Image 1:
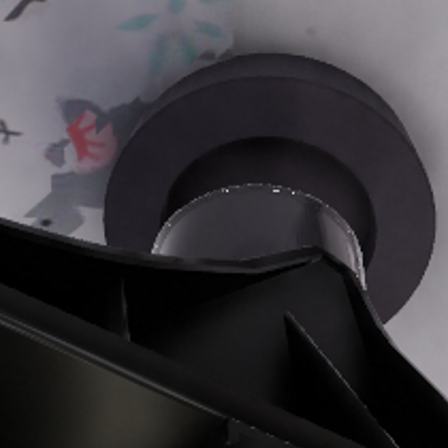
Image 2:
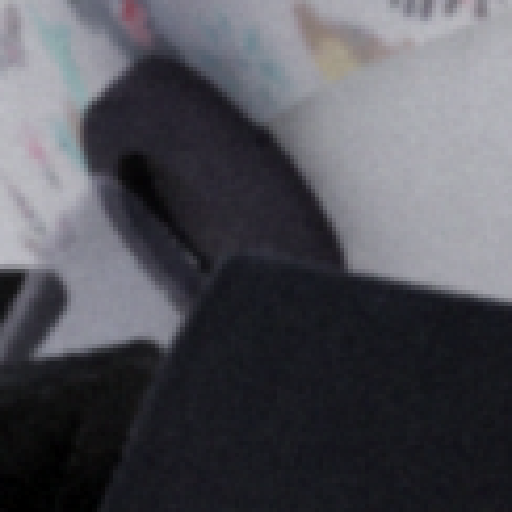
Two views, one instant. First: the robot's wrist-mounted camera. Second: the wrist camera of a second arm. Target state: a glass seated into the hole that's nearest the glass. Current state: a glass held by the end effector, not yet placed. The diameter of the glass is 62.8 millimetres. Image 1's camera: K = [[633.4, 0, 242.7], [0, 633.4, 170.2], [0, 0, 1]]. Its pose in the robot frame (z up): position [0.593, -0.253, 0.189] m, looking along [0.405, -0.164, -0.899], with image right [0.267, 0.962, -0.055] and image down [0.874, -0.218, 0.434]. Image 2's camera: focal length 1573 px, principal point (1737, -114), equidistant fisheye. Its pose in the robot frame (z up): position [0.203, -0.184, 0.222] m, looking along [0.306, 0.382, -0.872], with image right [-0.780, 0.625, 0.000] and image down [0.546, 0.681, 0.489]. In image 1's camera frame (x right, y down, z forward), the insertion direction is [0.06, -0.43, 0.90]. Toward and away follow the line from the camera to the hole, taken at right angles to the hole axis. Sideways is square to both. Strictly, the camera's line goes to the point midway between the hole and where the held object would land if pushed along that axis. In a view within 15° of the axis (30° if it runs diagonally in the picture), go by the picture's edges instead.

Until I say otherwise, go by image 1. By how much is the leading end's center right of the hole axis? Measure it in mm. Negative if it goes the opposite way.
-2.8

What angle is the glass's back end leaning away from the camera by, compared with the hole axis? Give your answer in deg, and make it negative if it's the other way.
+7.1

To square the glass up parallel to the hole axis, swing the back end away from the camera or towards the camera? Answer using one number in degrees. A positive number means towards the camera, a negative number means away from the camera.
+7.1

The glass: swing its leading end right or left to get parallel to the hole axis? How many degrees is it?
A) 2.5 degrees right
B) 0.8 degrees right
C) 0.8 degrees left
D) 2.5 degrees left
A

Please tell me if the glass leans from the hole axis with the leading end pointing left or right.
Left

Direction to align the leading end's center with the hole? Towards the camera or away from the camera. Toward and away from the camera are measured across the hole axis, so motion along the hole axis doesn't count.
Towards

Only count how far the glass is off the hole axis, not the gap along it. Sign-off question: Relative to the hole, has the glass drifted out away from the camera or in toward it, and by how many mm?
Out away from the camera, 7.5 mm
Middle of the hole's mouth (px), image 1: (267, 236)
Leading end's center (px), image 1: (256, 269)
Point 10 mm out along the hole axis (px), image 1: (266, 254)
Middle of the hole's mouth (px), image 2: (188, 244)
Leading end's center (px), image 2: (161, 256)
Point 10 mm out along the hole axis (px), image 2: (169, 266)
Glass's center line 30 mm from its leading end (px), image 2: (104, 328)
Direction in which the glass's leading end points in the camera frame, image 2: [0.10, -0.56, 0.82]
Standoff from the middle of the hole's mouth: 7.1 mm
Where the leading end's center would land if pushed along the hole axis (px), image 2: (175, 241)
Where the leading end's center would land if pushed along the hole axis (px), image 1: (257, 256)
